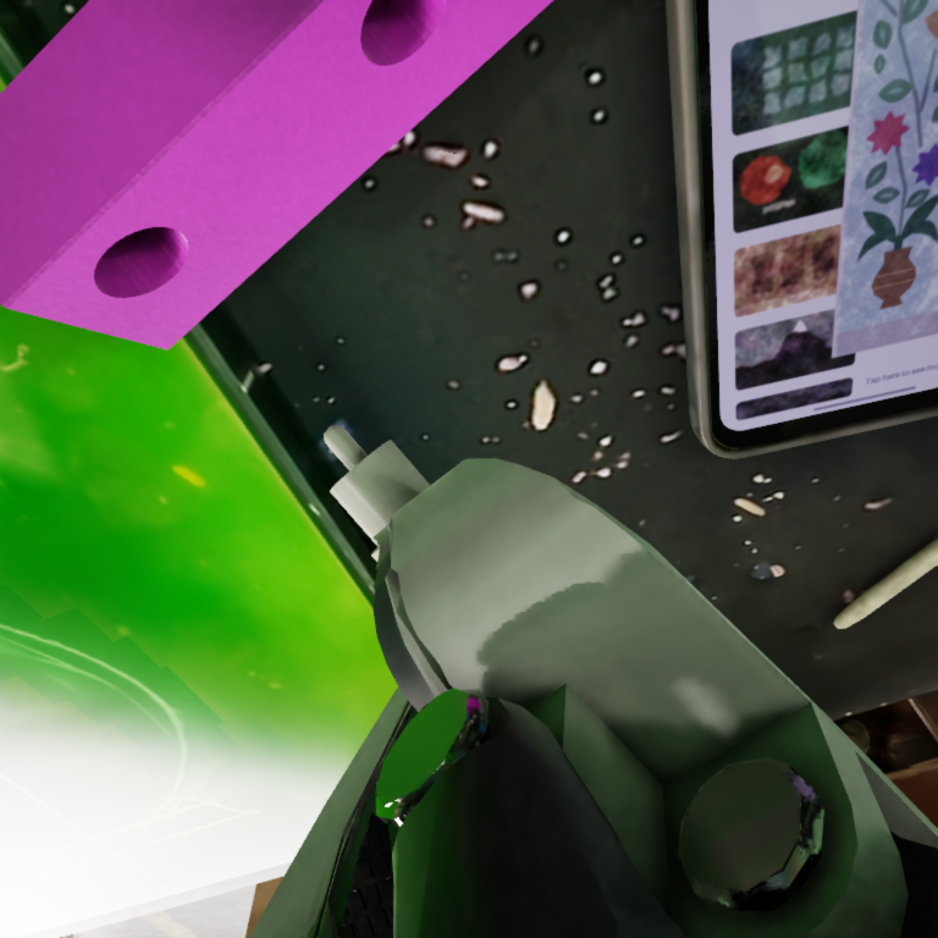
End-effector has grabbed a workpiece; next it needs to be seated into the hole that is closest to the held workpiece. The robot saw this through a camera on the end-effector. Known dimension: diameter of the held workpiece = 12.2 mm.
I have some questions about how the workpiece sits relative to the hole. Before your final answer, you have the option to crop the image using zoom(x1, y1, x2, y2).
zoom(0, 0, 540, 540)
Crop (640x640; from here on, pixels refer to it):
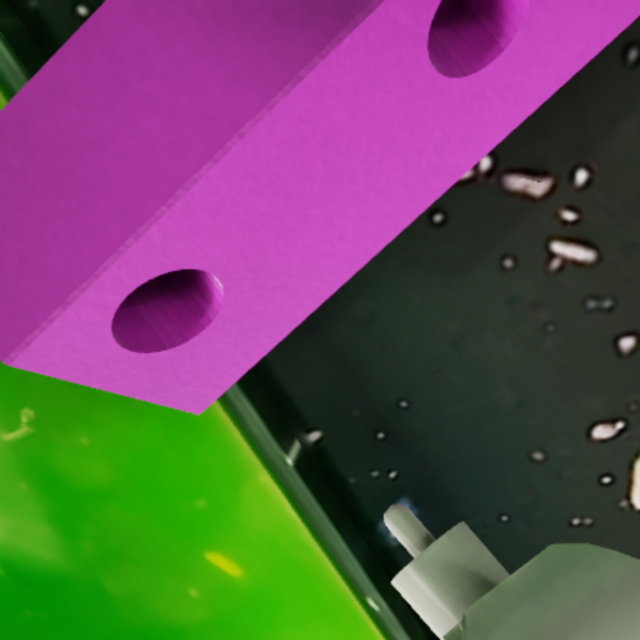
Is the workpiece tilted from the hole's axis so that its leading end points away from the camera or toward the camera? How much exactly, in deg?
Toward, 8 degrees
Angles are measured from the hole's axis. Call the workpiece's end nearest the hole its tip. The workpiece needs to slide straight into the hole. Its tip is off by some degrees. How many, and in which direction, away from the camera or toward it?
8 degrees, toward the camera.
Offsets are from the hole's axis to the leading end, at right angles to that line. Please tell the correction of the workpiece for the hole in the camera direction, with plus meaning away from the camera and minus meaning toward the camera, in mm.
+5.4 mm
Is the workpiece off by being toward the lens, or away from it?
Toward the lens, 5.4 mm.
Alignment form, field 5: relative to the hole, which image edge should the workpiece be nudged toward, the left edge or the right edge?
Left edge
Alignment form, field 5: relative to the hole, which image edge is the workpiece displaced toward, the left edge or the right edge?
Right edge
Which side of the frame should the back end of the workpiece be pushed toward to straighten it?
Left
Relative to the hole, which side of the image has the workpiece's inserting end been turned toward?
Left
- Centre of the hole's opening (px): (169, 312)
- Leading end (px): (388, 507)
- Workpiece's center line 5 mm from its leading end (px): (420, 544)
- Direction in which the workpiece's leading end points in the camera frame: [-0.65, -0.76, -0.04]
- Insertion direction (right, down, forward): [-0.60, -0.79, 0.11]
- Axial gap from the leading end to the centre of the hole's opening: 0.0346 m
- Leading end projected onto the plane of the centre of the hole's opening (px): (202, 256)
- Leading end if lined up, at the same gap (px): (345, 553)
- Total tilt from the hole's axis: 9 degrees
